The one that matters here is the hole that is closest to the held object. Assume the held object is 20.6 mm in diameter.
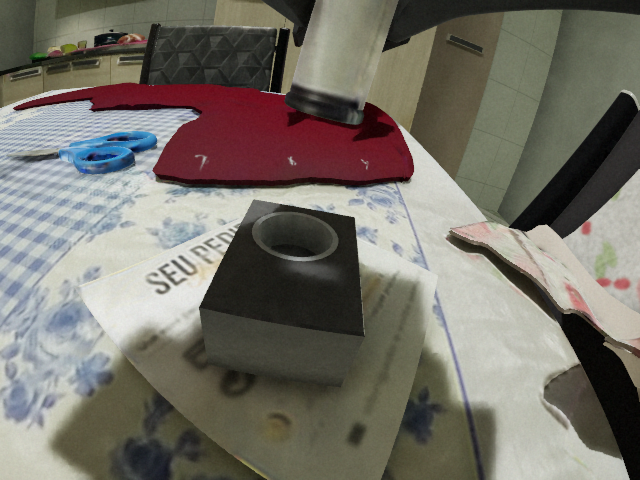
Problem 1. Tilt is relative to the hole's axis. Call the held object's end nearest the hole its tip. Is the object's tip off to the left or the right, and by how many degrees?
The left, 5°
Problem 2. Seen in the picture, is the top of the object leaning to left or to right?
right
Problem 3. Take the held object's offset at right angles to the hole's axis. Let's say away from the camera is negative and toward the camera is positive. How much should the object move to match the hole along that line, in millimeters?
+5.2 mm
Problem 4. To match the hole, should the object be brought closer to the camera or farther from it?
Closer
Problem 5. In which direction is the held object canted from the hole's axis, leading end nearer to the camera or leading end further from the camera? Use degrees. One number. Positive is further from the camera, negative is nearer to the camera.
-3
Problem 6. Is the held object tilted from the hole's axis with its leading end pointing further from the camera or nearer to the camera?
Nearer
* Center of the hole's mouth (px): (295,233)
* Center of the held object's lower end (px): (322,112)
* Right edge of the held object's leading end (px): (361,123)
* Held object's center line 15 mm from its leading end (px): (339,57)
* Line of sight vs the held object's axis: 83 degrees
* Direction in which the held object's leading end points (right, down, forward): [-0.27, 0.82, 0.50]
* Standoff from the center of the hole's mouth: 34.5 mm
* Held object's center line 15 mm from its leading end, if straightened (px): (333,56)
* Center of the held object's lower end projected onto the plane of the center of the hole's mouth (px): (302,225)
